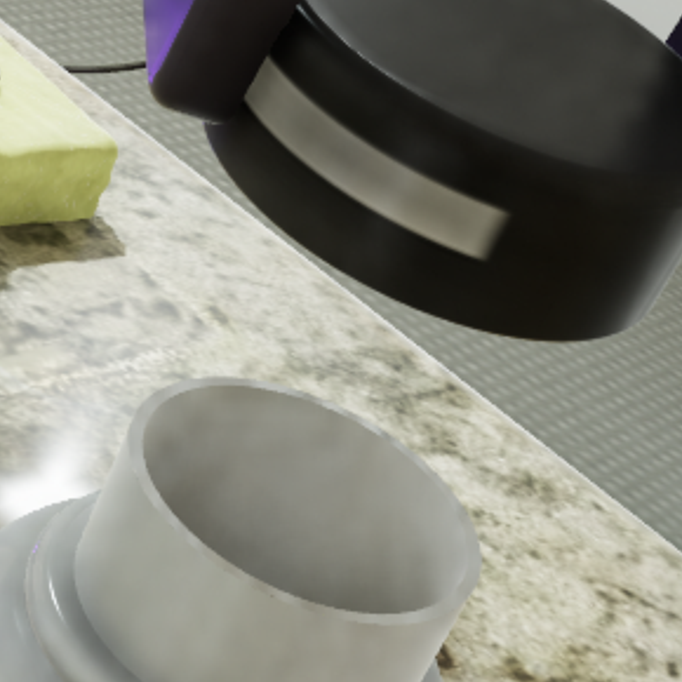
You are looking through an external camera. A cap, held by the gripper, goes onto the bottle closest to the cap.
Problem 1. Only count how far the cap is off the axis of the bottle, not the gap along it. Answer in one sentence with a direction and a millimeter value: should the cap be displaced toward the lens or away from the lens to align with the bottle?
It should be displaced 10 mm toward the lens.
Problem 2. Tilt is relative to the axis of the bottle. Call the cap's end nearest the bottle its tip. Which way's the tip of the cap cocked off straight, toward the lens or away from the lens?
Away
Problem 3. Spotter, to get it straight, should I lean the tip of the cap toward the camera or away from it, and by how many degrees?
Toward the camera, 3°
